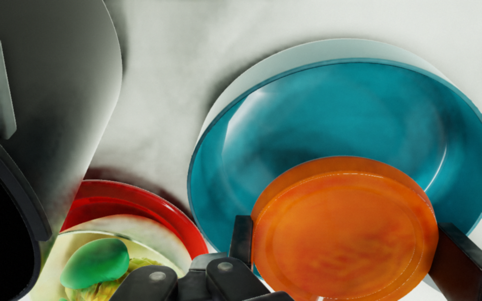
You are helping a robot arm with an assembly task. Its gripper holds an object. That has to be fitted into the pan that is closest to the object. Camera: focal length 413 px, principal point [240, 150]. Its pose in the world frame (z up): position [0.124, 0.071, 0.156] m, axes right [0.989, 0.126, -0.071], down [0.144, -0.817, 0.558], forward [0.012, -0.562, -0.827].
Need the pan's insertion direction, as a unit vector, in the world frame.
[0.00, 0.00, -1.00]

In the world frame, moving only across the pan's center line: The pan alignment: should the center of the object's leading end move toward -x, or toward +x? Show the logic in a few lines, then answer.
Move to the right ≈ 1.0 mm, along [0.93, 0.37, 0.00]
Move away from the viewer ≈ -14.7 mm, along [0.37, -0.93, 0.00]
x: 1.0 × 0.93 + -14.7 × 0.37 = -4.5 mm
Answer: -x

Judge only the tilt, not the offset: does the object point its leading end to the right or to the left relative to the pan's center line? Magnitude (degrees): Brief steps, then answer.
Leading end at [337, 231]
10 mm back along its center line: [341, 249]
If it were straight, that would be at [340, 250]
The difference has a component of 1.0 px to the right
At about 2.71 px/mm, that's 1.0 / 2.71 = 0.4 mm
Its tail end leans asin(0.4 / 10) = 2° that way, so its leading end points to the left
Answer: Left, 2 degrees

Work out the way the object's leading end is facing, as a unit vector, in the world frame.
[-0.01, -0.09, -1.00]

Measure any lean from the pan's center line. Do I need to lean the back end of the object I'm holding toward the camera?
No.

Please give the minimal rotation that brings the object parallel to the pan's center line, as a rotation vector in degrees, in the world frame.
[5, 0, 0]

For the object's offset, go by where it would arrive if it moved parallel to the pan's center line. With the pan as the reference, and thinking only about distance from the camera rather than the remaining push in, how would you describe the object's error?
Further from the camera than the target

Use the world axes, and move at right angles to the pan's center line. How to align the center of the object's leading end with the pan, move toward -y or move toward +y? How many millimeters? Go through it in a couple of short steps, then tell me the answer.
Move to the right ≈ 1.0 mm, along [0.93, 0.37, 0.00]
Move away from the viewer ≈ -14.7 mm, along [0.37, -0.93, 0.00]
y: 1.0 × 0.37 + -14.7 × -0.93 = 14.0 mm
Answer: +y, 14.0 mm
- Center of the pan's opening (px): [334, 198]
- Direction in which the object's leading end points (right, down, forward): [0.05, -0.49, 0.87]
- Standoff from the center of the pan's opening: 3.1 mm
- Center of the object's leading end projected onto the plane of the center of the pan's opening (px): [336, 225]
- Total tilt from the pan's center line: 5 degrees
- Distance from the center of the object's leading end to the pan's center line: 14.7 mm
